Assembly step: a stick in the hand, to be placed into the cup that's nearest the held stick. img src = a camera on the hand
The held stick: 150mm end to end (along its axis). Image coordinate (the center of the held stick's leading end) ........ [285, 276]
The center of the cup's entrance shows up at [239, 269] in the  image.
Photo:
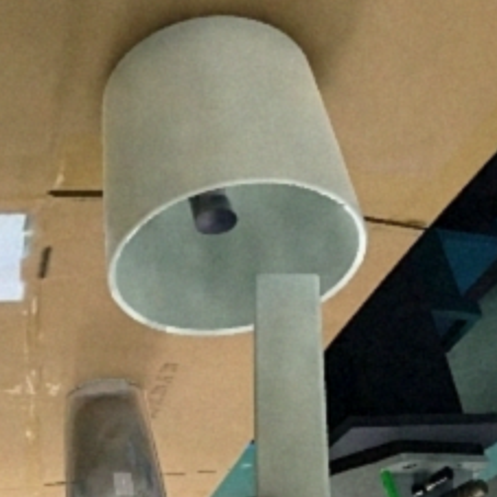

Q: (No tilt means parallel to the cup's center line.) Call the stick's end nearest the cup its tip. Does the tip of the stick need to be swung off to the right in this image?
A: No.
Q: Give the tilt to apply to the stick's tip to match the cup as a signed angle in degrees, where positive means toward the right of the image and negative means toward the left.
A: -10°
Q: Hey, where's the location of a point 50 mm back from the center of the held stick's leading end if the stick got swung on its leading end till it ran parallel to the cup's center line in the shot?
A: [319, 421]
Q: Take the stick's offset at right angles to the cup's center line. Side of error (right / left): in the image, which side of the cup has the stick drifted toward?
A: Right
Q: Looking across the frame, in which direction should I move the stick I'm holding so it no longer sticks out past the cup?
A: To the left.
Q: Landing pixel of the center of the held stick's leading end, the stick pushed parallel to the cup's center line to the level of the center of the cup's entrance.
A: [282, 261]
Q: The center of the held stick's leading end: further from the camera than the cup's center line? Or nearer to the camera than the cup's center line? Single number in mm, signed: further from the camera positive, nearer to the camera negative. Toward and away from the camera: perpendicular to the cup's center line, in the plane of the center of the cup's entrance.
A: 0.6
